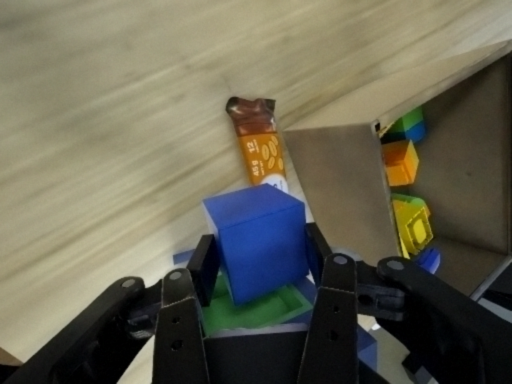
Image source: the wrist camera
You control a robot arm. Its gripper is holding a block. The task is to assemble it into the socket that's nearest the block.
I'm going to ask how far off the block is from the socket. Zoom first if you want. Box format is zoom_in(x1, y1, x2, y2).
zoom_in(100, 84, 400, 384)
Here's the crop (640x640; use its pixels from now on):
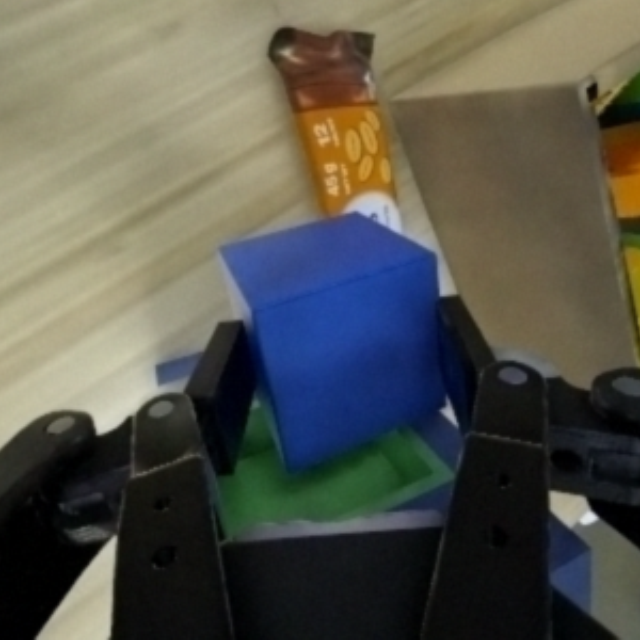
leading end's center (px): [338, 390]
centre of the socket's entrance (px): [302, 448]
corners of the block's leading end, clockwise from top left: [247, 375], [372, 331], [449, 408], [288, 477]
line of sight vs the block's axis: 52 degrees
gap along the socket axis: 8 mm
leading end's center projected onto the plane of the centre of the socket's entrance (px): [341, 409]
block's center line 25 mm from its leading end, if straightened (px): [329, 321]
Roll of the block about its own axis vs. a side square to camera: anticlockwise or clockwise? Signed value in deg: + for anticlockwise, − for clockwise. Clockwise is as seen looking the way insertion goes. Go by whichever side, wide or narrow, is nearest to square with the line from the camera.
17
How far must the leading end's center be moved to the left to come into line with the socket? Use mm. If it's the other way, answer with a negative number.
14
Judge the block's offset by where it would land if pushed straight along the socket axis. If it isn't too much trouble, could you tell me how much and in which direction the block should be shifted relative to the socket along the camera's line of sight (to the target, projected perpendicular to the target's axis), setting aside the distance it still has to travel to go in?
15 mm toward the camera
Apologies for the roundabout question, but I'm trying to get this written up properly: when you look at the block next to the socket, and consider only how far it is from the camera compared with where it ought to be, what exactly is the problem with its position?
It's too far from the camera
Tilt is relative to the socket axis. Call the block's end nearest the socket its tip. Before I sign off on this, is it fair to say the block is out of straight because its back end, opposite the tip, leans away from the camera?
No
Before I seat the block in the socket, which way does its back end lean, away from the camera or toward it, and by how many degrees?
Toward the camera, by 5 degrees.
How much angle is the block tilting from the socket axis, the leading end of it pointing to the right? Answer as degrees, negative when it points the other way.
1
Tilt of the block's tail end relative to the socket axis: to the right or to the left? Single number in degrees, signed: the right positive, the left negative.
-1
